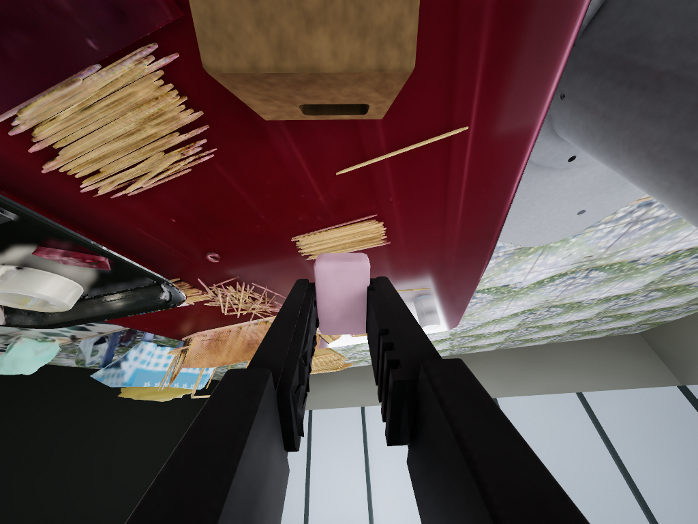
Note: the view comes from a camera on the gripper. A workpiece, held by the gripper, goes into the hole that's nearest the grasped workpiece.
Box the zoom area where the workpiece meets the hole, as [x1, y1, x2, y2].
[140, 0, 570, 430]
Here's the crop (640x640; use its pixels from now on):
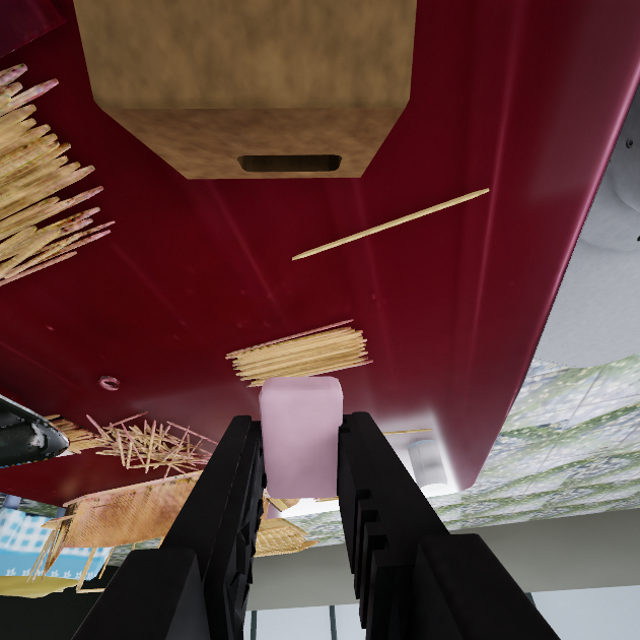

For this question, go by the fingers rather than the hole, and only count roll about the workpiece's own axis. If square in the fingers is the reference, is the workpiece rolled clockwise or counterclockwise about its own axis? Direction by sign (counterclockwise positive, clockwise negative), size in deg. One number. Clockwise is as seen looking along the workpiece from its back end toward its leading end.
2

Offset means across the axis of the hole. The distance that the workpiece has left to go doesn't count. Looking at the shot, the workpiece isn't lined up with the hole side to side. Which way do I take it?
Left

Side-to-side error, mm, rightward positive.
0.6 mm

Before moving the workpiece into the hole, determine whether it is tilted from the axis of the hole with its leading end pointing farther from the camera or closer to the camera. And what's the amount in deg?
1° closer

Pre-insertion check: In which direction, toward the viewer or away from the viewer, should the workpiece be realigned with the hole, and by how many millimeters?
Away from the viewer, 4.4 mm

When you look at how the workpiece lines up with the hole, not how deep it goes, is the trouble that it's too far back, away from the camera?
No

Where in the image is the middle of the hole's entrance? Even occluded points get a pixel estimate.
(290, 164)

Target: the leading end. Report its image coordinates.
(300, 381)

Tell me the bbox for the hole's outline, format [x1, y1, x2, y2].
[234, 154, 343, 172]

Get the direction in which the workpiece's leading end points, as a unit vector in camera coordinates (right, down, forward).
[-0.01, -0.93, -0.38]

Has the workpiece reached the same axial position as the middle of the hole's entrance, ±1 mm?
No

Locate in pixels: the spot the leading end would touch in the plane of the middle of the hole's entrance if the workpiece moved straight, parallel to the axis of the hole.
(294, 154)

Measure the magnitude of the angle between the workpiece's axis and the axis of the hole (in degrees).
1
